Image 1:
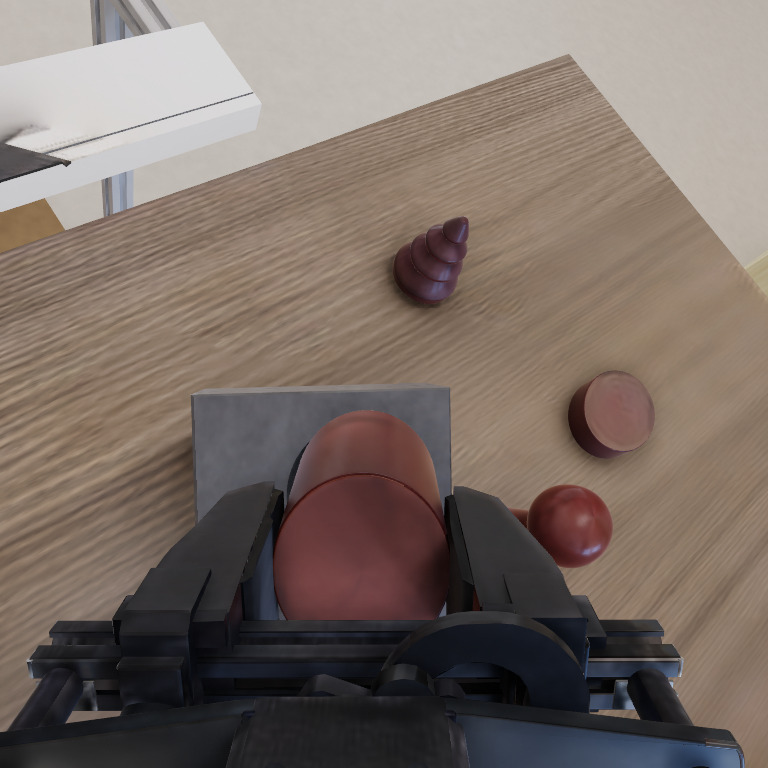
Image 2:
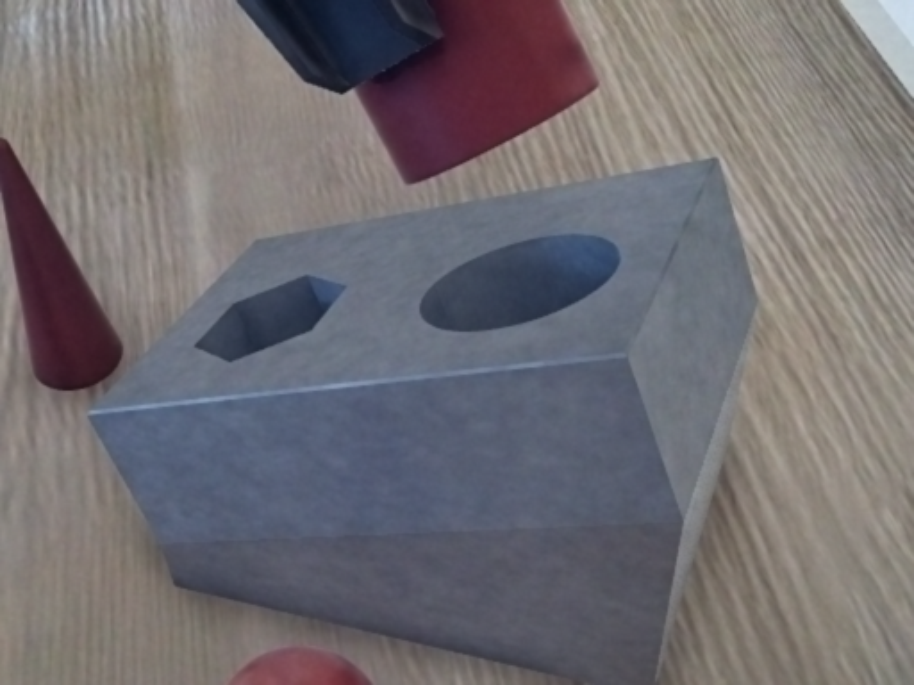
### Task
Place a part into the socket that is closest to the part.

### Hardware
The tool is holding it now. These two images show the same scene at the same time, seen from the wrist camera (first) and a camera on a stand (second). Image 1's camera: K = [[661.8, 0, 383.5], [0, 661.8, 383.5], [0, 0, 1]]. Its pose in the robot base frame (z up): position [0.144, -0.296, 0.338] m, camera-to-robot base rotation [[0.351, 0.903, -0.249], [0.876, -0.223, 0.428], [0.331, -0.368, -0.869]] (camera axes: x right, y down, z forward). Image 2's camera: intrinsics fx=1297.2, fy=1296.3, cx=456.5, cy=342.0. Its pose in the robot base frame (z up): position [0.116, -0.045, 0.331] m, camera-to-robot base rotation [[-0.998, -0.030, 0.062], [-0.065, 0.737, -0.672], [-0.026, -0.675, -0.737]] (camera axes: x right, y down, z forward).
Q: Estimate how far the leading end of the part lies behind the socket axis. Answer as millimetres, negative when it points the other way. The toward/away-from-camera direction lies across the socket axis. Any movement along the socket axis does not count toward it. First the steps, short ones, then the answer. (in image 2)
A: Image 2: leading end at [502, 136], socket at [517, 280]
Image 1: leading end at [366, 487], socket at [347, 495]
Let g be the gap along the axis, d the offset away from image 2's camera, and s the offset to the right in image 2
s ≈ 6.6 mm
In image 2 it looks 25.8 mm out along the axis: 0.91 g + 0.41 d - 0.01 s = 25.8
In image 1 it looks 5.1 mm across the axis (right is positive): -1.0 d - 0.07 s = 5.1
Solving: g = 30.9 mm, d = -5.6 mm
Answer: -5.6
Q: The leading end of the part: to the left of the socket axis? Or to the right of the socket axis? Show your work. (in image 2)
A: Leading end at [502, 136], socket at [517, 280]
Gap along the axis ≈ 30.9 mm
Pushed straight in, it lands at [553, 280]
Its miss has a component of 33.9 px to the right
Scale that way ≈ 5.12 px/mm
Offset = 33.9 / 5.12 = 6.6 mm
Answer: right
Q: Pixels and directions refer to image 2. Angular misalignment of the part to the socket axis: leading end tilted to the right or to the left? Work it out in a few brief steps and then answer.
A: Leading end at [502, 136]
20 mm back along its center line: [450, 37]
If it were straight, that would be at [465, 34]
The difference has a component of 14.8 px to the left
At about 5.62 px/mm, that's 14.8 / 5.62 = 2.6 mm
Its back end leans asin(2.6 / 20) = 7° that way, so its leading end points to the right
Answer: right
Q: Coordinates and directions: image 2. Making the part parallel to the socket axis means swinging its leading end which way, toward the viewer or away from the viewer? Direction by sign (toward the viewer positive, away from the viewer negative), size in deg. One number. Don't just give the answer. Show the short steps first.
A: If it were straight, the part would be seen about 72° from end-on
It's seen about 84° from end-on
Its back end leans 84 - 72 = 12° away from the viewer, so its leading end points toward the viewer
Answer: -12
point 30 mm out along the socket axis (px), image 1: [359, 519]
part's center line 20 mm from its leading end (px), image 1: [365, 523]
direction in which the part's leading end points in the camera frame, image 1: [-0.02, -0.26, 0.97]
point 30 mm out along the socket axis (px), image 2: [467, 144]
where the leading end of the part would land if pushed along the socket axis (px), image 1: [353, 467]
